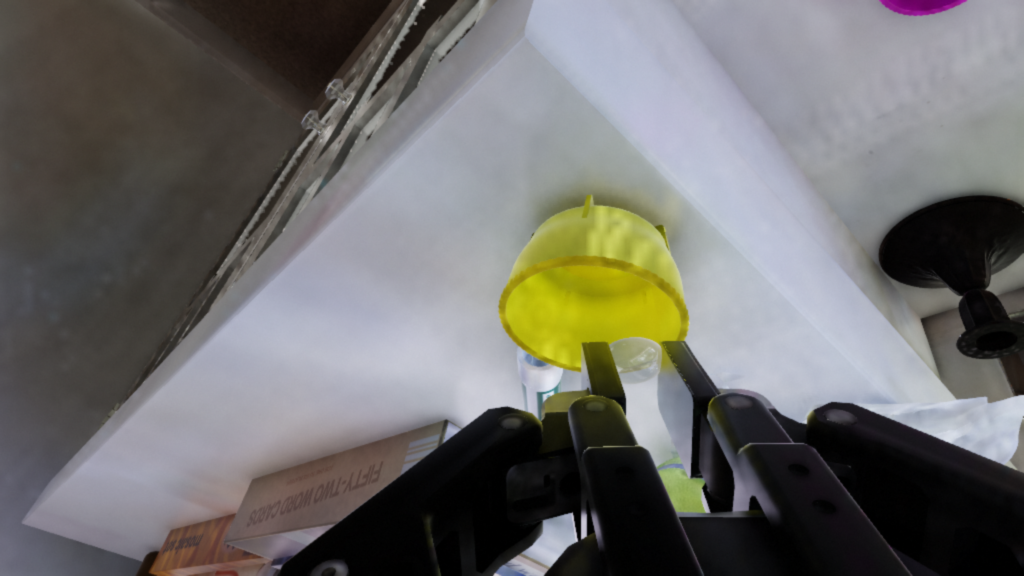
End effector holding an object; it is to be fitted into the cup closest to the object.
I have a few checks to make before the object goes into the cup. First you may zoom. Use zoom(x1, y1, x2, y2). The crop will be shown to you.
zoom(410, 0, 910, 500)
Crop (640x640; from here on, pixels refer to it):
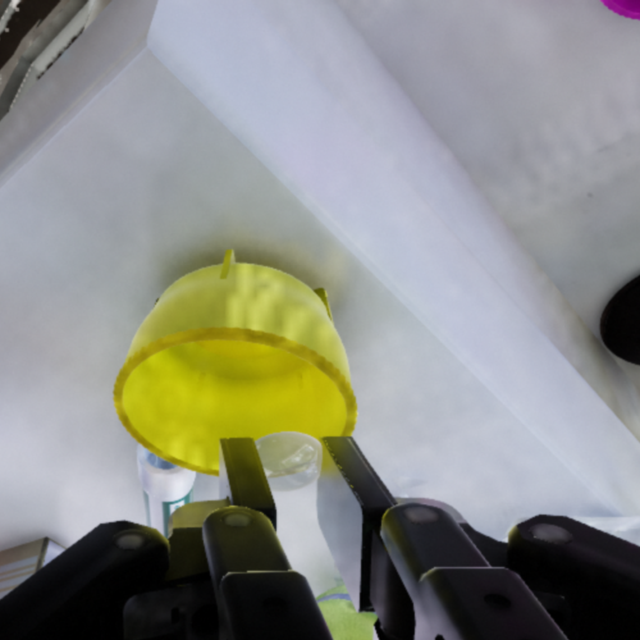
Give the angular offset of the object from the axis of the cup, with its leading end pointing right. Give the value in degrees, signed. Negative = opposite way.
-10
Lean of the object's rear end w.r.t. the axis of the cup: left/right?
right
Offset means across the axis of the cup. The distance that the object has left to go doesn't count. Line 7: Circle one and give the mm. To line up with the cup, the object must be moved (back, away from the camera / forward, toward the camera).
Back, away from the camera, 2.6 mm
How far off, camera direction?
2.6 mm too close to the camera.
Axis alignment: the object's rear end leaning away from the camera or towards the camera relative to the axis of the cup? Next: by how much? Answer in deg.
towards, 1°
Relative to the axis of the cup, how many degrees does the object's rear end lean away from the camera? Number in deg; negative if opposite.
-1
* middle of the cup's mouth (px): (231, 415)
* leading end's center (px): (282, 452)
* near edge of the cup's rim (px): (233, 341)
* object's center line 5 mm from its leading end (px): (285, 470)
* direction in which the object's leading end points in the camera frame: [0.00, -0.76, 0.65]
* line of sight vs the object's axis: 56°
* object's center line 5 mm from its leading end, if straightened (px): (281, 470)
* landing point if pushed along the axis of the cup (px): (284, 413)
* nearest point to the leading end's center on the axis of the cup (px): (227, 452)
